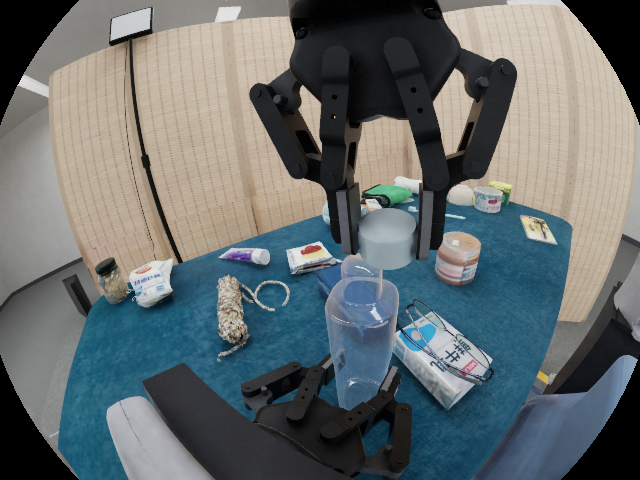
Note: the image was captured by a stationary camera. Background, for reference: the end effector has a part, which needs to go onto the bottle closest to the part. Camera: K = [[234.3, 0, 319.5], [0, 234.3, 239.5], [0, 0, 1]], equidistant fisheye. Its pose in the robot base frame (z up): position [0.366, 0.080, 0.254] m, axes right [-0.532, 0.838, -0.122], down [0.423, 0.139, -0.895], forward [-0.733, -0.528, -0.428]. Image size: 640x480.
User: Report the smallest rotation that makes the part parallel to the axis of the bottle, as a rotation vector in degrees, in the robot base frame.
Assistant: [2, -11, 0]
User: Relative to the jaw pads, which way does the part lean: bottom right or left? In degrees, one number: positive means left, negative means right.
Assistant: +1
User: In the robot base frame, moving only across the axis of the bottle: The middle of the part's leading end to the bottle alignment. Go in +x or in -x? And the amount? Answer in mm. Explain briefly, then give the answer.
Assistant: Move right ≈ -15.9 mm, along [-0.36, 0.93, 0.00]
Move away from the camera ≈ 2.3 mm, along [-0.93, -0.36, 0.00]
x: -15.9 × -0.36 + 2.3 × -0.93 = 3.6 mm
So: +x, 3.6 mm
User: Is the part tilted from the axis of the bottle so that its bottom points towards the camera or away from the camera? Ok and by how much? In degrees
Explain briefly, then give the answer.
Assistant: If it were straight, the part would be seen about 61° from end-on
It's seen about 50° from end-on
Its rear end leans 61 - 50 = 11° towards the camera, so its bottom points away from the camera
So: away, 11°
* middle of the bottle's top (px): [361, 263]
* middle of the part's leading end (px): [387, 249]
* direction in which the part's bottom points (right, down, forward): [0.19, 0.79, 0.58]
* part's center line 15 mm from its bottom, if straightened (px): [388, 225]
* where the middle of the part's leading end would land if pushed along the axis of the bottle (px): [387, 265]
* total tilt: 11°
